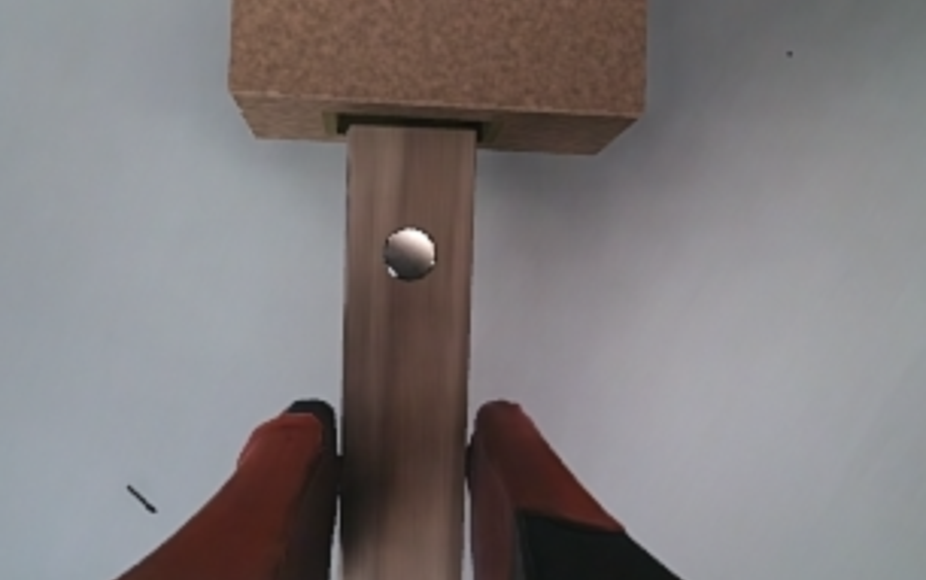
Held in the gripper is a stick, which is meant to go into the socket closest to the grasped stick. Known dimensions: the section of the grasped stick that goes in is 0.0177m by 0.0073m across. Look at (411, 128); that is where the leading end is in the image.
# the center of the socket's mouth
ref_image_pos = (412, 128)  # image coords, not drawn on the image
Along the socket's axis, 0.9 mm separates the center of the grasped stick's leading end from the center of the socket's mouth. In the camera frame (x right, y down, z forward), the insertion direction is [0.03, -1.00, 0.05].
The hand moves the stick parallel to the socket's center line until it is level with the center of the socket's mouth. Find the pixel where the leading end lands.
(411, 122)
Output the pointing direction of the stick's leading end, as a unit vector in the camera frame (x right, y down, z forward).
[0.03, -1.00, -0.08]
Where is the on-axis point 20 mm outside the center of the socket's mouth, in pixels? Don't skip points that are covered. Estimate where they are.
(407, 264)
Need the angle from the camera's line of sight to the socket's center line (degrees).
75.4 degrees
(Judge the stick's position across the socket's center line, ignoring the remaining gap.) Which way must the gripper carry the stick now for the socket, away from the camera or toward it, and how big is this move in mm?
Away from the camera, 3 mm.
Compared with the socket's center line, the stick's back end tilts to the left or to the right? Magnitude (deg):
Right, 0.5 degrees
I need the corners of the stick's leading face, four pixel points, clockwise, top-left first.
(350, 122), (477, 128), (466, 135), (346, 128)
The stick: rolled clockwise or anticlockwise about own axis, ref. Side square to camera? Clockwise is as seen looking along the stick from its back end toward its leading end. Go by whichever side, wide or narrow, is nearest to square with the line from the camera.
Clockwise
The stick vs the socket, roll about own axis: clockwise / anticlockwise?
Clockwise
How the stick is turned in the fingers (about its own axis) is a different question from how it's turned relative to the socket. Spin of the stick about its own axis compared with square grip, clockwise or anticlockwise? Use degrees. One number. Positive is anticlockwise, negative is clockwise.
-7.5
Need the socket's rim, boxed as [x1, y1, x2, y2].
[333, 113, 493, 142]
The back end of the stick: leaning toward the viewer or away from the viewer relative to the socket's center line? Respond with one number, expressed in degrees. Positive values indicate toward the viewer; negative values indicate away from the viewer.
-7.2
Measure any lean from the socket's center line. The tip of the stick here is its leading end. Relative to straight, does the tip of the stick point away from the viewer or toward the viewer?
toward
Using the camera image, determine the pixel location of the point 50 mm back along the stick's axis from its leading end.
(402, 474)
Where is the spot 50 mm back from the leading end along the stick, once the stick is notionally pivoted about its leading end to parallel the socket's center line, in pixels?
(398, 483)
